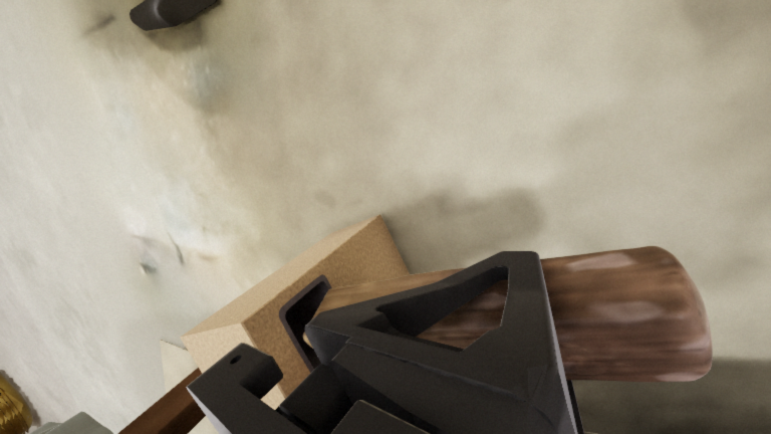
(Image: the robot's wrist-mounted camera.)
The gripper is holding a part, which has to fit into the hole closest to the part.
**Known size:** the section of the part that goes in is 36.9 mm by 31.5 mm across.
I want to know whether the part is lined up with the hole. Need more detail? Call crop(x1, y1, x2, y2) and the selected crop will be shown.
crop(180, 14, 600, 434)
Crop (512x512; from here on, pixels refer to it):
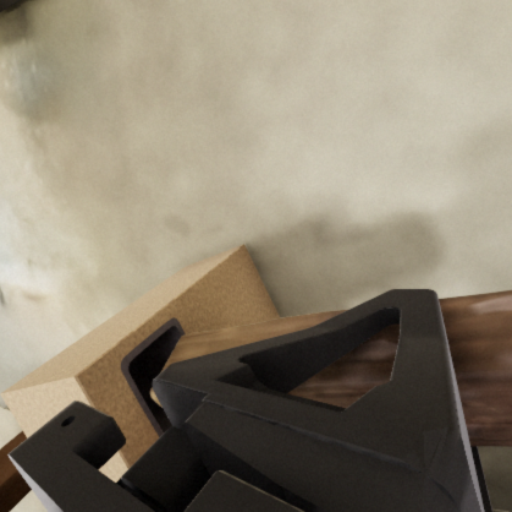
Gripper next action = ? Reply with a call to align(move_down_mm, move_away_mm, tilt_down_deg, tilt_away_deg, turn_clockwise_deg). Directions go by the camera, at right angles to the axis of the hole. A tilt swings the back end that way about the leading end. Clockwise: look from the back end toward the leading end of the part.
align(-3.9, -2.2, -4, -1, 18)
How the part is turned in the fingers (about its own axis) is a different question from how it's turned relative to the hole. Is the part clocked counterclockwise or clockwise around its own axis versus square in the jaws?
counterclockwise
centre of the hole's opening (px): [173, 381]
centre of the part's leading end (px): [188, 387]
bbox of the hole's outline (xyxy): [125, 322, 212, 447]
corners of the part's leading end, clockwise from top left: [179, 332], [222, 383], [196, 446], [145, 394]
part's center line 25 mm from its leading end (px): [234, 384]
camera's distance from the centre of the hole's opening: 18.4 cm
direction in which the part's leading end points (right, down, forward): [-0.82, 0.23, 0.52]
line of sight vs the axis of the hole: 44°
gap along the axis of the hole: 6.3 mm
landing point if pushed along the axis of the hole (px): [177, 389]
